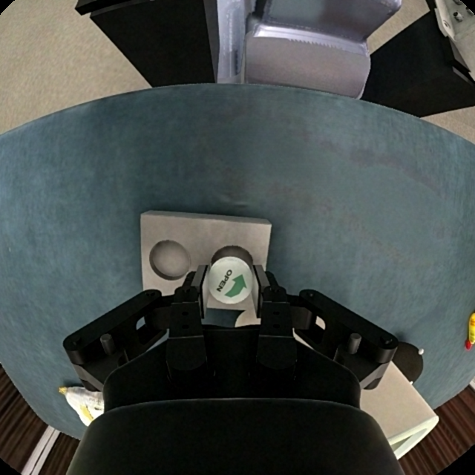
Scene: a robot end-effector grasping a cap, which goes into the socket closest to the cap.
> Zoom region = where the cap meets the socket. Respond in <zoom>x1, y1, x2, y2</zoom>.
<zoom>190, 220, 290, 320</zoom>
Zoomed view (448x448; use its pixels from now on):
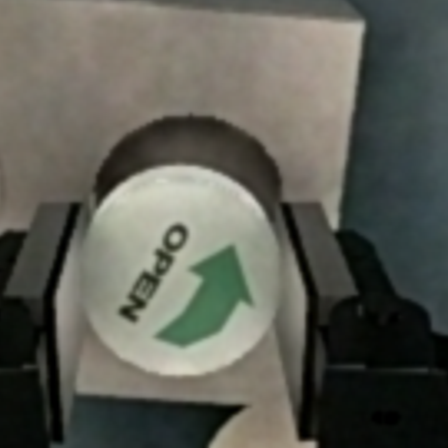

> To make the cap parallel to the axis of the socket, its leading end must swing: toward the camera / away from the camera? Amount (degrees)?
toward, 13°

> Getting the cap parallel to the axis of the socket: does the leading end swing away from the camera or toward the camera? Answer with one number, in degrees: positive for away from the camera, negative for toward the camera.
-13

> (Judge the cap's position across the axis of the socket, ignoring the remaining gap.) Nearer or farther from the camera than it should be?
farther

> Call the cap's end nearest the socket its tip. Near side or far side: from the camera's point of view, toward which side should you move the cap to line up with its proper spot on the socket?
Near side
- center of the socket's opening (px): (188, 208)
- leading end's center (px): (180, 261)
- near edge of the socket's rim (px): (186, 114)
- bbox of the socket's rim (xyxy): [91, 115, 285, 295]
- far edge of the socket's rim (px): (190, 296)
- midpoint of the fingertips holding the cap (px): (180, 274)
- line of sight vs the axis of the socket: 21°
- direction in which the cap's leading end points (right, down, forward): [-0.04, -0.03, 1.00]
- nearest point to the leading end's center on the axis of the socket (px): (189, 246)
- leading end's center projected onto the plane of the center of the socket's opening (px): (179, 222)
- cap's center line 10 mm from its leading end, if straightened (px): (180, 287)
